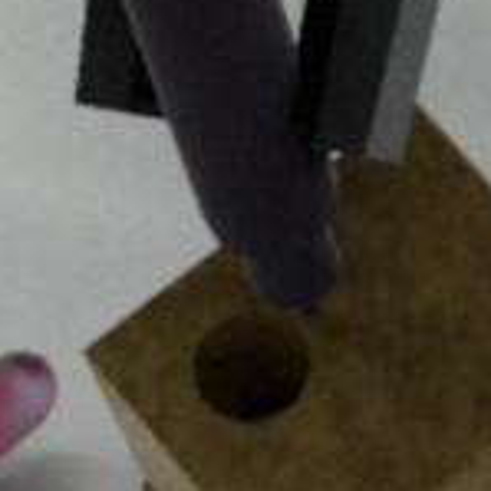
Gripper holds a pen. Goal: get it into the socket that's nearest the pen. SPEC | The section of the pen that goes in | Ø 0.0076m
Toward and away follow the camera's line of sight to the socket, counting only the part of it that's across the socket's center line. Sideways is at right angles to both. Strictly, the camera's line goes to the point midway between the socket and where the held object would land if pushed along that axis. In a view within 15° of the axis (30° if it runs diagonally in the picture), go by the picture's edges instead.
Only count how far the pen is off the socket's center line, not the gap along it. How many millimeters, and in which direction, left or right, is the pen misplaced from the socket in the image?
6 mm, right
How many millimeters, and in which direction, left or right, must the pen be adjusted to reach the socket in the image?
6 mm, left
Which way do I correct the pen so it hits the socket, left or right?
left
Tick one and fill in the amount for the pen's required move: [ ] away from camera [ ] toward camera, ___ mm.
Toward camera, 2 mm
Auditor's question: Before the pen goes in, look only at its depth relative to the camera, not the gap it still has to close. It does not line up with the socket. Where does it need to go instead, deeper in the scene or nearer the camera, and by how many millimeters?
Nearer the camera, 2 mm
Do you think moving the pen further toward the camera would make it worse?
No
